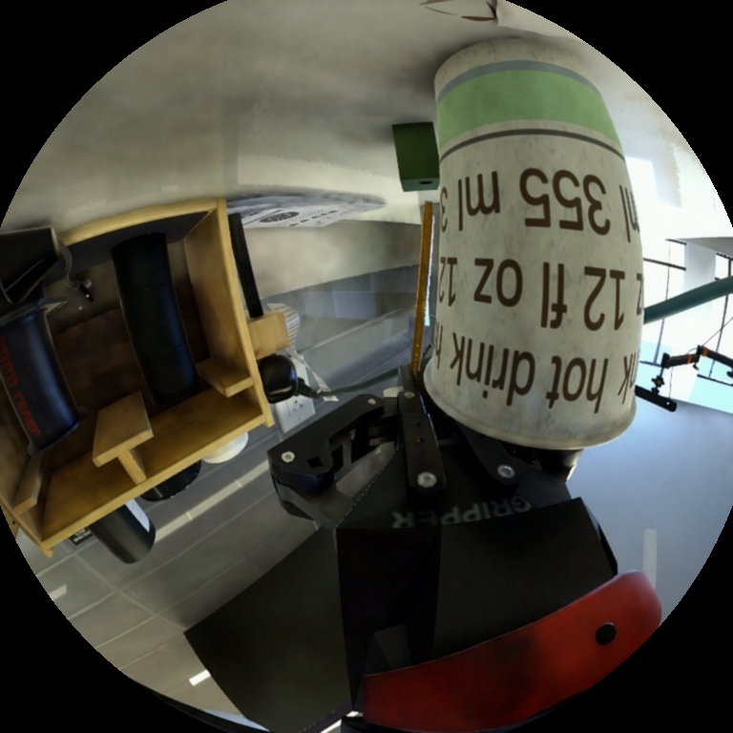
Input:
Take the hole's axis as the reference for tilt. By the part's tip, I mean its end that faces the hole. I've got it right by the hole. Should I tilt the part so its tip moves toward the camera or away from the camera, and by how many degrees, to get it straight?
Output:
Tip away from the camera, 2°

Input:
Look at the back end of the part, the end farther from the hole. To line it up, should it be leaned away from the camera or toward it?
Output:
Toward it

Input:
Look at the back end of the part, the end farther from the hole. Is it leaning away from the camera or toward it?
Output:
Away

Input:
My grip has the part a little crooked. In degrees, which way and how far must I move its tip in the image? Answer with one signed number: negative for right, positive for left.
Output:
9°

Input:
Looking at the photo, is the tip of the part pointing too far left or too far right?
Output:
It's pointing too far right.

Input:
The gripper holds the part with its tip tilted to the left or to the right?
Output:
The tip is tilted to the right.
